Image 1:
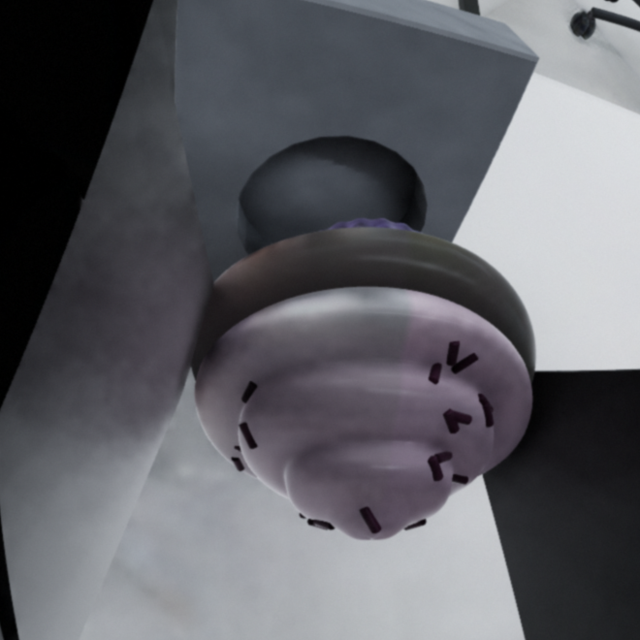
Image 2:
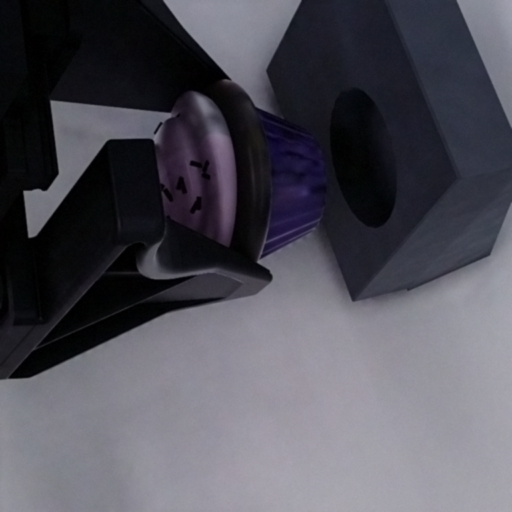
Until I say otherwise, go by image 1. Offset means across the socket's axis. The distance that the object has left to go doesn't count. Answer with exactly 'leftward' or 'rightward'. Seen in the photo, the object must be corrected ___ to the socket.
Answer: leftward
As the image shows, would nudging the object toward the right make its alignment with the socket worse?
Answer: Yes
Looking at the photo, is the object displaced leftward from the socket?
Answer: No
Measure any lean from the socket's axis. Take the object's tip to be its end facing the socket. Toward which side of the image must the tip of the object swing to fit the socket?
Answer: Left
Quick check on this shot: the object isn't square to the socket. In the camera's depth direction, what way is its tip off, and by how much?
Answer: Away from the camera, 7°
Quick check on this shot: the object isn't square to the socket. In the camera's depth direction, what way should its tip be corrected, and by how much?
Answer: Toward the camera, 7°
